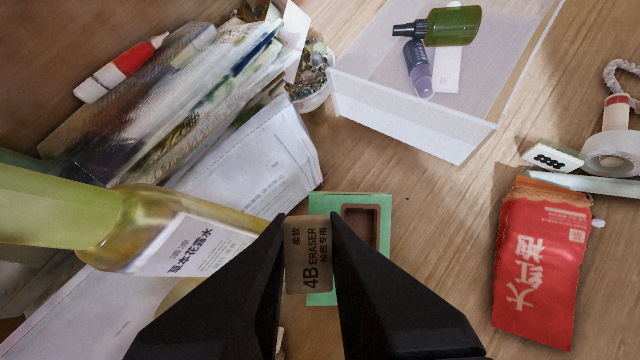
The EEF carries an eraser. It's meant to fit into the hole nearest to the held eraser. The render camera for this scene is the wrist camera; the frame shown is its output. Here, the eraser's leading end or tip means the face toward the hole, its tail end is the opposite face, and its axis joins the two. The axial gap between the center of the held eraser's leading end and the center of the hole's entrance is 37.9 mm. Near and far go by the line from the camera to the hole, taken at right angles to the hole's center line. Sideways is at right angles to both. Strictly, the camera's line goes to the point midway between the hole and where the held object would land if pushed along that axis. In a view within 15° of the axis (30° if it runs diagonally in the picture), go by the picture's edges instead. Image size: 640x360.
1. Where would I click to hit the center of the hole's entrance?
[359, 234]
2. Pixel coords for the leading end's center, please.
[308, 248]
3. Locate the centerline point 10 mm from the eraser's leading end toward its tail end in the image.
[308, 255]
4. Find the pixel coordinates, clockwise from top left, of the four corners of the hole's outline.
[343, 208], [377, 208], [375, 260], [342, 260]
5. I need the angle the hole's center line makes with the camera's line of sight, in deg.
21
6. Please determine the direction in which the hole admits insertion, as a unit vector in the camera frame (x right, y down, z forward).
[-0.05, -0.05, 1.00]
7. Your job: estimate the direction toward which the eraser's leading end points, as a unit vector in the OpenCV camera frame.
[-0.06, -0.05, 1.00]
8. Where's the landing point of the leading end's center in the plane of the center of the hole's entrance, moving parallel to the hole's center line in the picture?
[308, 229]
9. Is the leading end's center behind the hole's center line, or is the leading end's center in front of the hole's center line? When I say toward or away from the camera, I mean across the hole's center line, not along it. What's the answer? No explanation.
In front
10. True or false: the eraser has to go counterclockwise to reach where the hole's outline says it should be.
False.
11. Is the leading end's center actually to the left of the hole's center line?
Yes
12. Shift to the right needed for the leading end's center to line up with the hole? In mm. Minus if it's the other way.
34.6
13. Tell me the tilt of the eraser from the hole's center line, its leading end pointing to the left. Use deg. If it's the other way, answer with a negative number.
1
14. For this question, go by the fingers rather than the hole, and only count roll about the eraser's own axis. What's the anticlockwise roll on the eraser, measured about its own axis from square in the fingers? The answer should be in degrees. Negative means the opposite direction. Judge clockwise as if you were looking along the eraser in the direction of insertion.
1
